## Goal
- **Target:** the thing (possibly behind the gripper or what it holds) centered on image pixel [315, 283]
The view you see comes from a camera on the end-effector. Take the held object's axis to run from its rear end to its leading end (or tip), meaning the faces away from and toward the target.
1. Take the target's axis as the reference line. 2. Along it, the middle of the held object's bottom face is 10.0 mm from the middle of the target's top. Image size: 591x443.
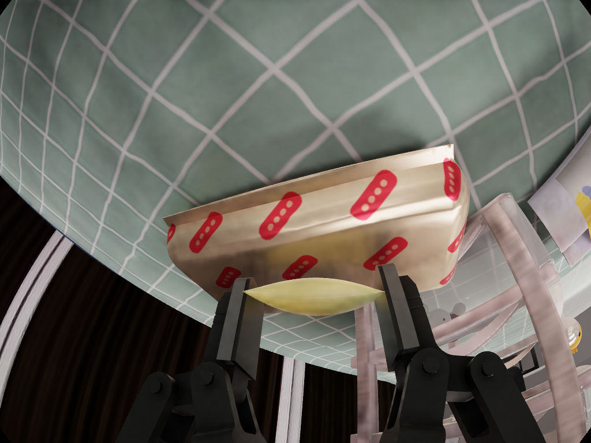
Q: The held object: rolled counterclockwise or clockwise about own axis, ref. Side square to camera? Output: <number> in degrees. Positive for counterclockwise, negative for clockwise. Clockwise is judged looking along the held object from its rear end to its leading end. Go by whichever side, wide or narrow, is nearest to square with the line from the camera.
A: 6

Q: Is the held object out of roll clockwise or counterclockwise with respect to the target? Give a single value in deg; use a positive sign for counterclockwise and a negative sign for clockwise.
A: -9

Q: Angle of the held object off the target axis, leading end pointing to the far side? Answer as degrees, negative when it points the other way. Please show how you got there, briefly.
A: If it were straight, the held object would be seen about 57° from end-on
It's seen about 81° from end-on
Its rear end leans 81 - 57 = 24° to the far side, so its leading end points to the near side
Answer: -24

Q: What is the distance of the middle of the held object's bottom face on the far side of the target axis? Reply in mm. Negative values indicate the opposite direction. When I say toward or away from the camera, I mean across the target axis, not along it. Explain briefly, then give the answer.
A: Leading end at [316, 278], target at [315, 283]
Gap along the axis ≈ 10.0 mm
Pushed straight on, it lands at [316, 259]
Its miss has a component of 23.8 px to the near side
Scale that way ≈ 1.24 px/mm
Offset = 23.8 / 1.24 = 19.2 mm
Answer: -19.2
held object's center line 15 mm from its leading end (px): [315, 315]
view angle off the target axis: 58 degrees
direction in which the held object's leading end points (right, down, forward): [0.04, -0.93, 0.37]
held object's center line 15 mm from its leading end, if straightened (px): [315, 312]
